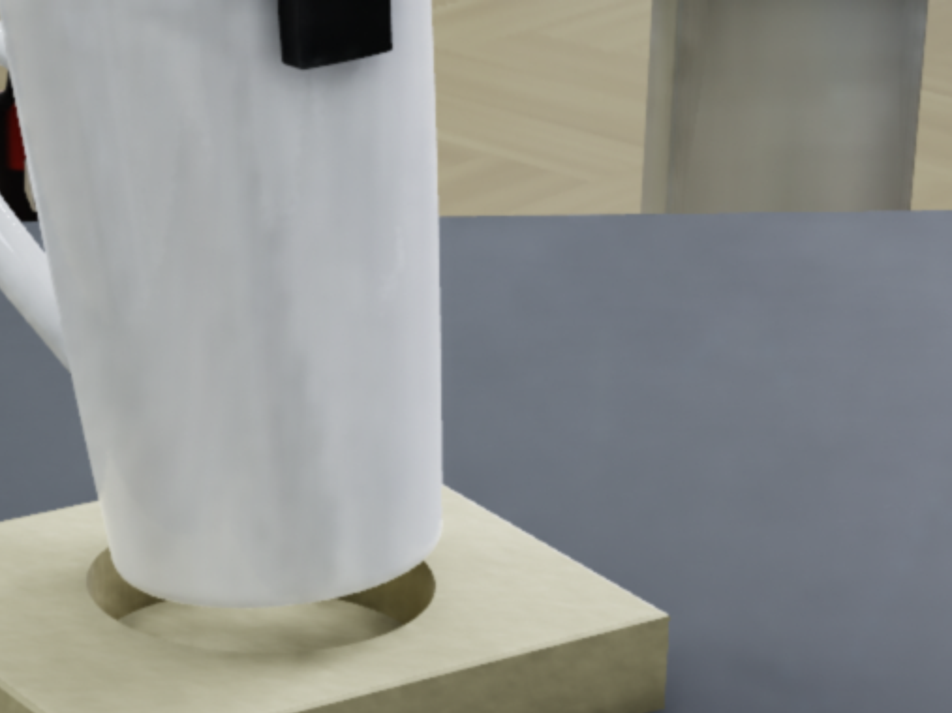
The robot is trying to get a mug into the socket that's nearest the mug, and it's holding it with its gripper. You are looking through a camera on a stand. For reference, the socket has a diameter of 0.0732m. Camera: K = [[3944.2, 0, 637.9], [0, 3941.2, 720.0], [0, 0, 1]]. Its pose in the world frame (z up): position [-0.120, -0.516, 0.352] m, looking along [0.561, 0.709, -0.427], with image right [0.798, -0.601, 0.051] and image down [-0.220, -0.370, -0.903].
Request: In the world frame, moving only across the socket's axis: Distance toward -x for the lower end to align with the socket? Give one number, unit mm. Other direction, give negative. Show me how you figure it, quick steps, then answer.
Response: Move to the right ≈ -3.4 mm, along [0.84, -0.54, 0.00]
Move away from the viewer ≈ 5.2 mm, along [0.54, 0.84, 0.00]
x: -3.4 × 0.84 + 5.2 × 0.54 = 0.0 mm
So: 0.0
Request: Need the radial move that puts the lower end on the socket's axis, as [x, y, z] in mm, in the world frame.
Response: [-0.1, 6.2, 0.0]
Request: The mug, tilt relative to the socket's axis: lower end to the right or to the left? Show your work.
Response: Lower end at (279, 547)
50 mm back along its center line: (253, 317)
If it were straight, that would be at (282, 319)
The difference has a component of 28.5 px to the left
At about 4.98 px/mm, that's 28.5 / 4.98 = 5.7 mm
Its back end leans asin(5.7 / 50) = 7° that way, so its lower end points to the right
So: right
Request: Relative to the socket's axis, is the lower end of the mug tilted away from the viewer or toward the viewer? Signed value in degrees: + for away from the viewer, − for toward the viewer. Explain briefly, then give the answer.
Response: If it were straight, the mug would be seen about 67° from end-on
It's seen about 69° from end-on
Its back end leans 69 - 67 = 2° away from the viewer, so its lower end points toward the viewer
So: -2
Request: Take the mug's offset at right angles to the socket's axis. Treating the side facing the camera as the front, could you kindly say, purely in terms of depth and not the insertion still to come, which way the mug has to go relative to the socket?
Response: Toward the back
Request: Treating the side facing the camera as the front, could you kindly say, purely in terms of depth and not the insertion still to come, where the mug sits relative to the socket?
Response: In front of it
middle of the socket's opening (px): (262, 580)
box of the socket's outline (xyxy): [86, 513, 434, 652]
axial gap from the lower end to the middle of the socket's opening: 9.6 mm
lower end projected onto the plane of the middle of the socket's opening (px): (278, 590)
